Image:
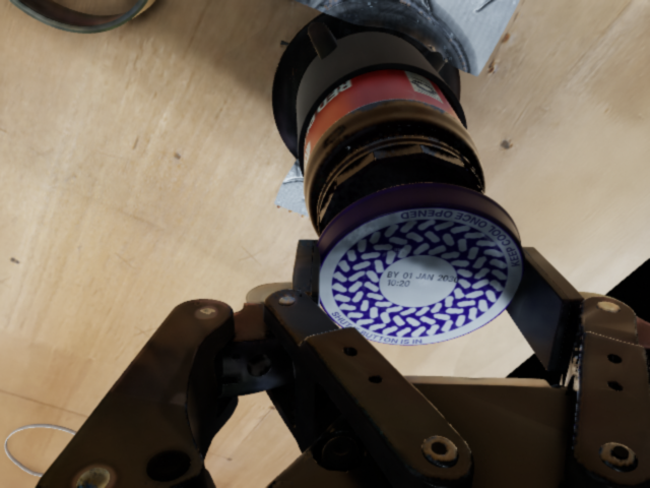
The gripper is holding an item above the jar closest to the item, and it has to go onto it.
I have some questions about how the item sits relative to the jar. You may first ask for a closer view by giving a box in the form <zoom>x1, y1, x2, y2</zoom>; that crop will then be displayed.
<zoom>250, 50, 620, 420</zoom>
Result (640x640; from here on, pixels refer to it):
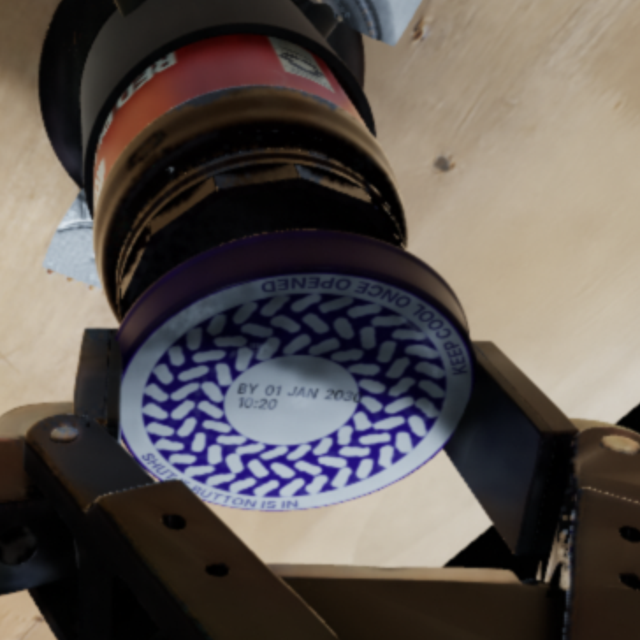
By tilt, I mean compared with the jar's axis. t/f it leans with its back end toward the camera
false
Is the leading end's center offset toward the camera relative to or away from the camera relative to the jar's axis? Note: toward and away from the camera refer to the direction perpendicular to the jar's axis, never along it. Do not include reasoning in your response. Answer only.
Away
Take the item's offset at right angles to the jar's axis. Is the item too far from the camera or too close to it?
Too far from the camera, by 1.0 mm.
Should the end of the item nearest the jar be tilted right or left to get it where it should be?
left
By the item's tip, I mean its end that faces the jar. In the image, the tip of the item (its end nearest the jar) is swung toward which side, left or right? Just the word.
right
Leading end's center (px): (285, 369)
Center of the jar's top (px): (267, 312)
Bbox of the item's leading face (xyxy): [109, 226, 468, 477]
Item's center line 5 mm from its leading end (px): (288, 389)
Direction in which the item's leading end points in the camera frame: [0.01, -0.69, 0.72]
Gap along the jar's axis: 18.3 mm
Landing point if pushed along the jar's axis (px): (269, 315)
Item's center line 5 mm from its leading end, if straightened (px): (290, 386)
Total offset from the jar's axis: 1.0 mm
